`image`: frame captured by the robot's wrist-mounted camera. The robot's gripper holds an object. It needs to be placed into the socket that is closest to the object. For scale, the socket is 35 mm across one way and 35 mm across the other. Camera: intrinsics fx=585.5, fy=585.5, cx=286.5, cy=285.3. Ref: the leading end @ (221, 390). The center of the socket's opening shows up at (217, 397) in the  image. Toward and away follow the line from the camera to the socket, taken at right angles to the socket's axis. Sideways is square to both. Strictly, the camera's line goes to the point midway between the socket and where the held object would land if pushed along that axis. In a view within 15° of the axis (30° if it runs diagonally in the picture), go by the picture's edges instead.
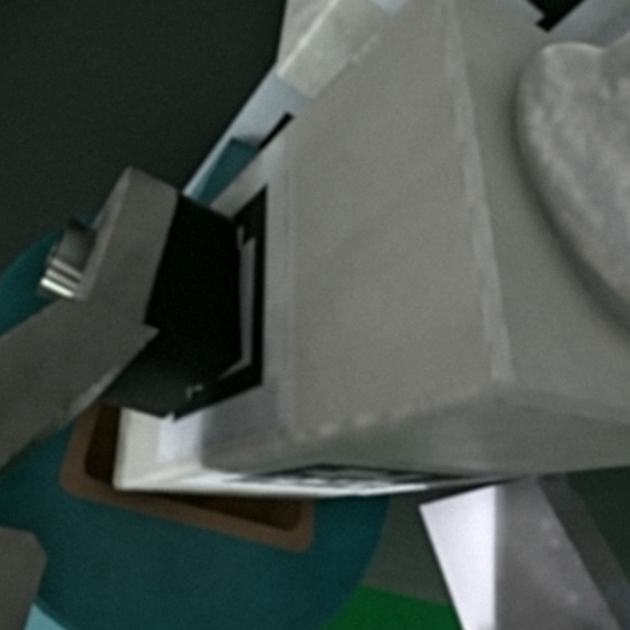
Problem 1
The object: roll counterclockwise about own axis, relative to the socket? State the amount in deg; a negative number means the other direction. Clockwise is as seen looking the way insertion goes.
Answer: 11

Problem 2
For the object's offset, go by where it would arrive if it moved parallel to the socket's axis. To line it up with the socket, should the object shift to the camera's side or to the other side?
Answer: the other side

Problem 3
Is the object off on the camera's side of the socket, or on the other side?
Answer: the camera's side

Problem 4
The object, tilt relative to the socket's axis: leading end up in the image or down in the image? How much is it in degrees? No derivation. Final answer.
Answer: up, 6°

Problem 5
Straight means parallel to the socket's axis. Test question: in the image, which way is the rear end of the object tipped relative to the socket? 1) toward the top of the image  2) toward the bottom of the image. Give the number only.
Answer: 2

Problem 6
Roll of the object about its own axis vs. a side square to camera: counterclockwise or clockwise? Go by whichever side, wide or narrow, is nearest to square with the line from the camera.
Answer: clockwise

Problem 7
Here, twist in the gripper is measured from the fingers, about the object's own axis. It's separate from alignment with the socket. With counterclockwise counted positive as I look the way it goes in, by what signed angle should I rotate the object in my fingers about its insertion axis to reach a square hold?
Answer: -11°

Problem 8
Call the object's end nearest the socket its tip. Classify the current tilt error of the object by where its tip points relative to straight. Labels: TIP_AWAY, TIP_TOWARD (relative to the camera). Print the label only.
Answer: TIP_AWAY

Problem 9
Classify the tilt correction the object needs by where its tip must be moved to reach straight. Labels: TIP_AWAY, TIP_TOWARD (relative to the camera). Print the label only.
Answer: TIP_TOWARD
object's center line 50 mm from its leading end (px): (478, 274)
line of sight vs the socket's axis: 33°
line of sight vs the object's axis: 29°
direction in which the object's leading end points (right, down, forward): [-0.53, 0.34, 0.78]
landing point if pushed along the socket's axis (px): (206, 401)
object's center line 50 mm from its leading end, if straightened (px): (467, 203)
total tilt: 9°
